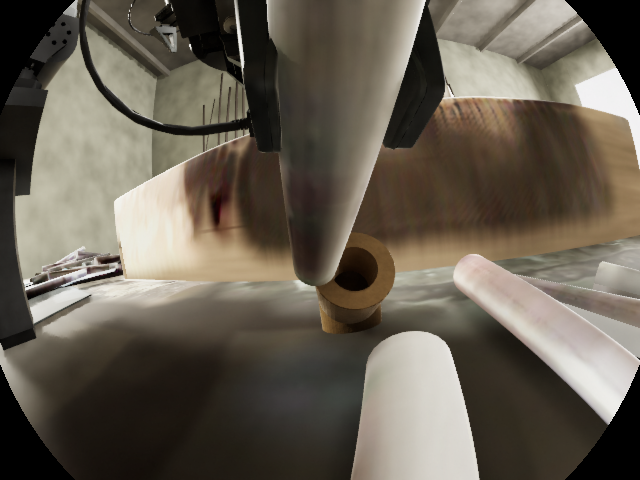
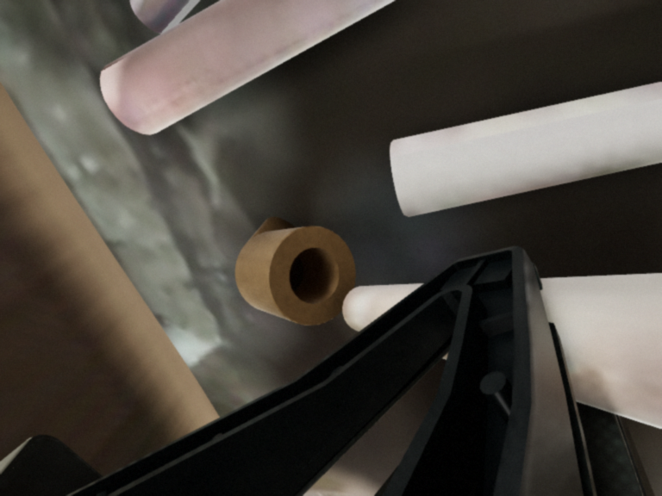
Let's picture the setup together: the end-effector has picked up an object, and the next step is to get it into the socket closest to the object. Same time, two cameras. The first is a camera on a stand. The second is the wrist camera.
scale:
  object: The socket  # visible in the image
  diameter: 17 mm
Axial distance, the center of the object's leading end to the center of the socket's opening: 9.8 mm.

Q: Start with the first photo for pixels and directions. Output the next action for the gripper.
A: Swing the object's tail end 7° left and 4° toward the camera, pivoting on its leading end. Move the object 13 mm right and 4 mm away from the camera. Then slide it straight in.
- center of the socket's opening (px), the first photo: (354, 268)
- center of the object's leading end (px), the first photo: (314, 267)
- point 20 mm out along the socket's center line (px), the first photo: (360, 241)
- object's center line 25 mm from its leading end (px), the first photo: (320, 219)
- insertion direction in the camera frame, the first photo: [0.05, 0.48, 0.87]
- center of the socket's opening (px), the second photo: (315, 275)
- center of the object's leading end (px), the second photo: (361, 308)
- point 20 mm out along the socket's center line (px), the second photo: (352, 279)
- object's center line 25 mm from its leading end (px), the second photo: (412, 315)
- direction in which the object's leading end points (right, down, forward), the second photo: [-0.41, 0.08, 0.91]
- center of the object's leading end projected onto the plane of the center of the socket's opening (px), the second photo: (343, 304)
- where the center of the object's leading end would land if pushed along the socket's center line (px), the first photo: (316, 278)
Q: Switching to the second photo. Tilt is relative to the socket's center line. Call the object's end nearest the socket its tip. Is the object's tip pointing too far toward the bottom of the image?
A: Yes
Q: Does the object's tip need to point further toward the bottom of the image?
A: No
